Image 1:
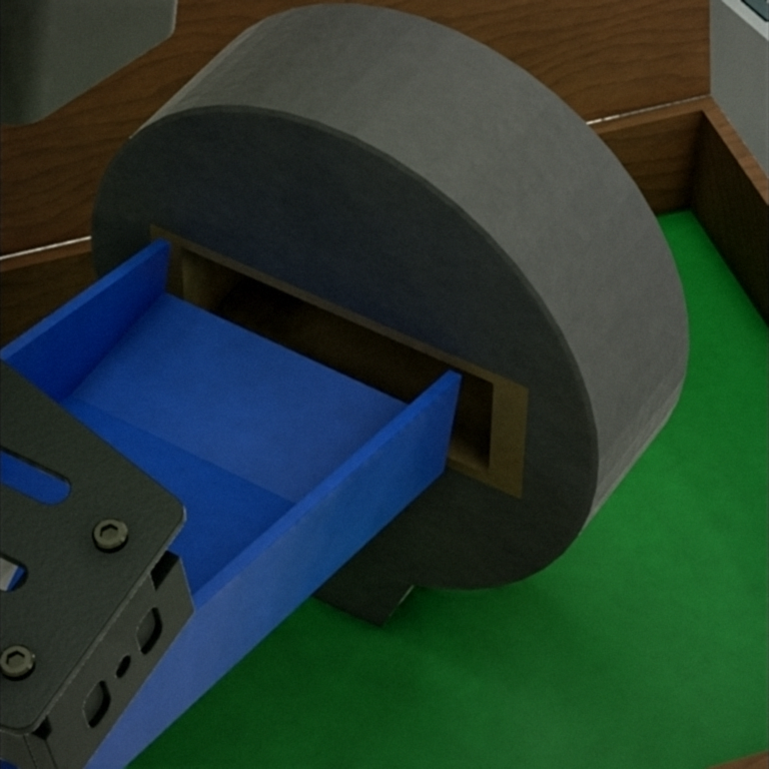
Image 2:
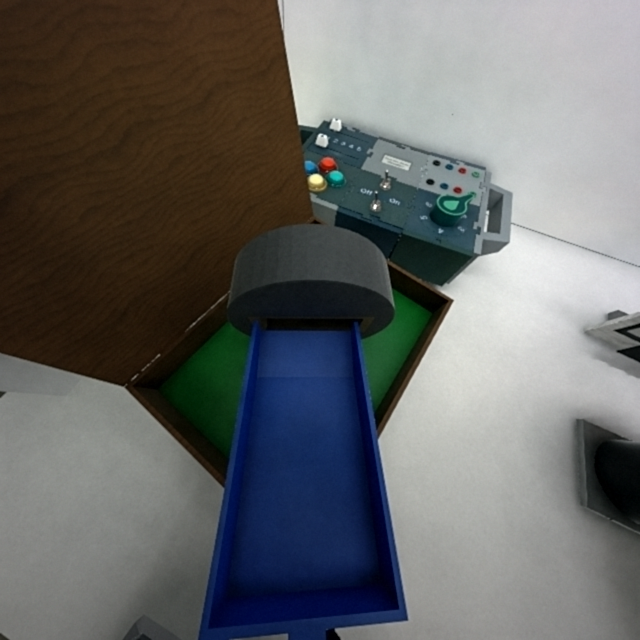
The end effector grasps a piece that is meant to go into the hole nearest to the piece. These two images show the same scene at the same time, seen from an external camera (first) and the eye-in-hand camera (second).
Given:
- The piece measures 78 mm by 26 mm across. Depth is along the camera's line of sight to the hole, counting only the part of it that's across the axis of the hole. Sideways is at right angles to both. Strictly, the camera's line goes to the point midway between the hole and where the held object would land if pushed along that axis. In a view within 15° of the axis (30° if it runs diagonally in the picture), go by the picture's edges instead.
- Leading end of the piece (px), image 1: (300, 353)
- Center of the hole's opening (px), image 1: (333, 360)
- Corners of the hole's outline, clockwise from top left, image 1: (181, 246), (493, 383), (488, 475), (185, 338)
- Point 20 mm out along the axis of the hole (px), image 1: (284, 414)
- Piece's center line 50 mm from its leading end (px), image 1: (172, 456)
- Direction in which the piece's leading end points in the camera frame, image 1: [0.51, -0.43, 0.75]
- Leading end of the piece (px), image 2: (306, 330)
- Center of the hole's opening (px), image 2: (312, 325)
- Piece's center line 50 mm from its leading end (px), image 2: (306, 394)
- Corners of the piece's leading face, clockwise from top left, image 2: (253, 320), (357, 321), (351, 338), (259, 338)
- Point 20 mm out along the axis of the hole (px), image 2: (312, 348)
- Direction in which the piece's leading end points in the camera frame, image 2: [-0.04, -0.82, 0.58]
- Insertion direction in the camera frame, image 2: [-0.02, -0.92, 0.39]
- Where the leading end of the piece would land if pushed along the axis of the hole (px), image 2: (306, 323)
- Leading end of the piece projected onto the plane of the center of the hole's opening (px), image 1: (316, 336)

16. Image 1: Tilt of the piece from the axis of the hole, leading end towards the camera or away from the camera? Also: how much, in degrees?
Away, 11°

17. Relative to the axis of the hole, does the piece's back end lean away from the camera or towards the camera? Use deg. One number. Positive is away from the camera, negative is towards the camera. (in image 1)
-11

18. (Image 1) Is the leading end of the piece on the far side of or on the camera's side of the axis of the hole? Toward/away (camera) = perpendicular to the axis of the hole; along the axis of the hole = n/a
Camera's side

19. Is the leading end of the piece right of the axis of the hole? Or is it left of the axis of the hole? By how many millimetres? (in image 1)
Left, 7 mm

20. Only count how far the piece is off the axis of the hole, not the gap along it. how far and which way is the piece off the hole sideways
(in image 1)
7 mm left

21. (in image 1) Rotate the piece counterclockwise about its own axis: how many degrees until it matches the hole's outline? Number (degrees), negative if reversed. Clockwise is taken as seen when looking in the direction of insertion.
+1

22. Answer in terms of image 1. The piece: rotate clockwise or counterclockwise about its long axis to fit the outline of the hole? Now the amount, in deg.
Counterclockwise, 1°
